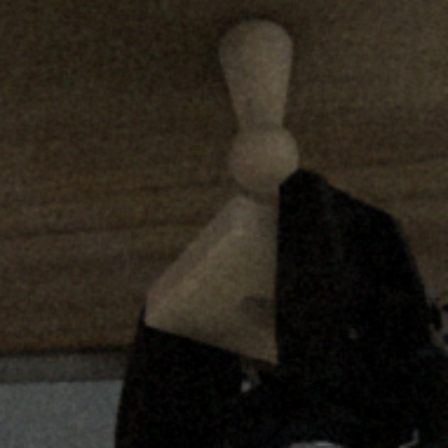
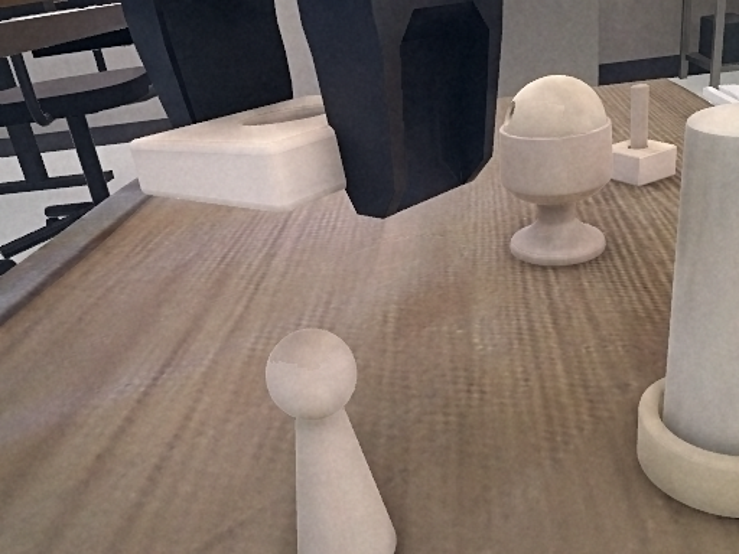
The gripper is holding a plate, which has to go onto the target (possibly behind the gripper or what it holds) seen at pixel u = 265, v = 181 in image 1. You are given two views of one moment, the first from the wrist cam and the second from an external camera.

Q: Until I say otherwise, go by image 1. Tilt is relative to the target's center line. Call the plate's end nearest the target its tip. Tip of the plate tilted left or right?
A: Right
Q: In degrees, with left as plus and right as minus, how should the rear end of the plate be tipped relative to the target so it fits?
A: -3°
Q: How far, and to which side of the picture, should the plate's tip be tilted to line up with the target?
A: 3° to the left
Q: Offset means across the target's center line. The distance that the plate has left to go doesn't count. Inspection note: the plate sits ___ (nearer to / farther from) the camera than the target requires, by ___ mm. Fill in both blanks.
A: Nearer to, 6.6 mm
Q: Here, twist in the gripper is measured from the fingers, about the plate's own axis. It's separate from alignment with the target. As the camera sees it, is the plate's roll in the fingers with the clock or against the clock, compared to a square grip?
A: against the clock
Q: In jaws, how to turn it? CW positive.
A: +6°
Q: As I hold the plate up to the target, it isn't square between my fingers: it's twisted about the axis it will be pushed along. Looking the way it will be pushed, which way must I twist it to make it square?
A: Clockwise
